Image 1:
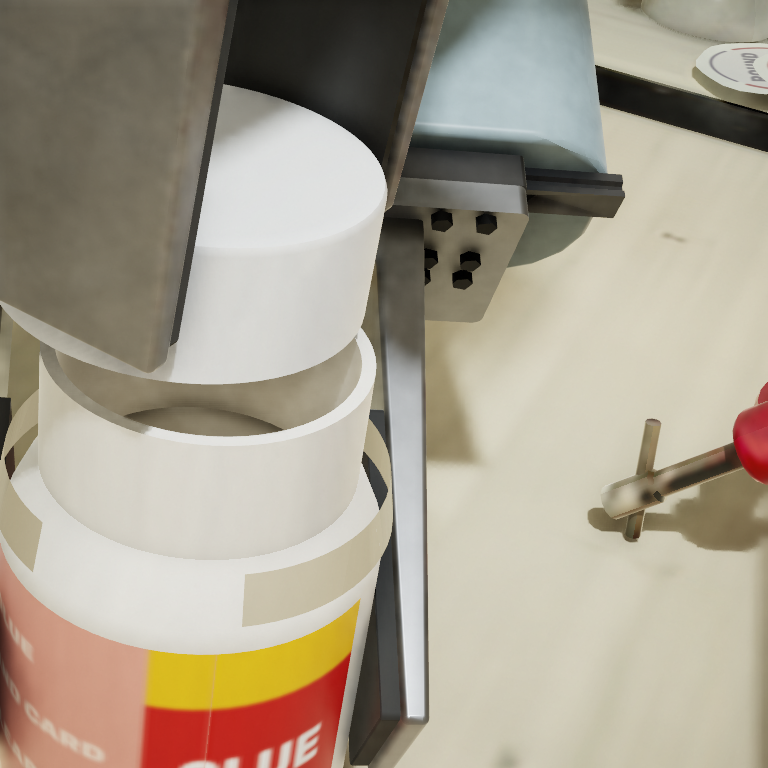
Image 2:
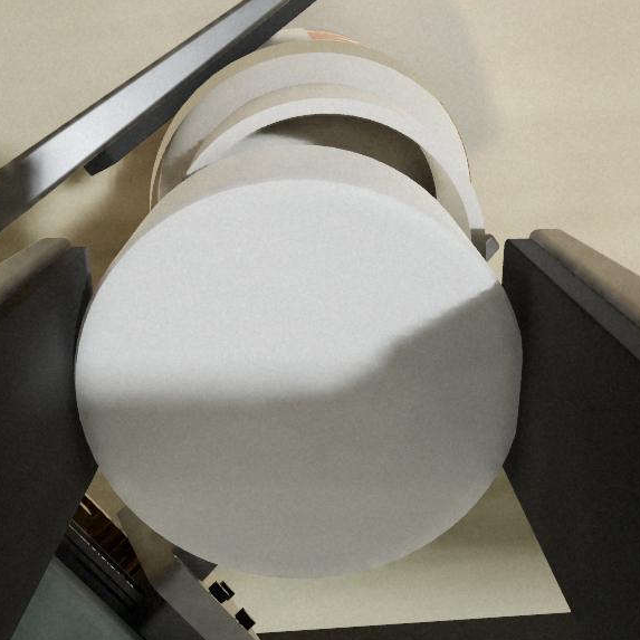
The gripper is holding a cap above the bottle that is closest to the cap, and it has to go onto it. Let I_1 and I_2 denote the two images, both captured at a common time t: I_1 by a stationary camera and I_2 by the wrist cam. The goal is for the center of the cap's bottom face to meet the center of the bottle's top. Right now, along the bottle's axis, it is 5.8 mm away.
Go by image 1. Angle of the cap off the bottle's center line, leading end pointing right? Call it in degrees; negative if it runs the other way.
-2
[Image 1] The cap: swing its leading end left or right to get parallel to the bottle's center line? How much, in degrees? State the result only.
right, 2°
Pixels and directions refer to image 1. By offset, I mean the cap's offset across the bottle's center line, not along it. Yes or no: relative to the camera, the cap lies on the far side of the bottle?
Yes
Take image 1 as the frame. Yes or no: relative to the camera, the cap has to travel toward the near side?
Yes
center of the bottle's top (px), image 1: [211, 345]
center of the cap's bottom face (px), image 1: [181, 280]
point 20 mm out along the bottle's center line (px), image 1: [223, 217]
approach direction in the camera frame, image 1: [-0.14, 0.83, 0.53]
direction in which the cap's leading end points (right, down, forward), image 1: [-0.17, 0.83, 0.53]
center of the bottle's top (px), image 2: [323, 263]
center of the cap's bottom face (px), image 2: [297, 332]
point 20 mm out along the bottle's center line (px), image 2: [331, 321]
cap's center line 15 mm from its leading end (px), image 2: [297, 382]
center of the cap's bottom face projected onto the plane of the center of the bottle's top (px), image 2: [296, 315]
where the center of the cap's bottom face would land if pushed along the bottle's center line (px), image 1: [178, 315]
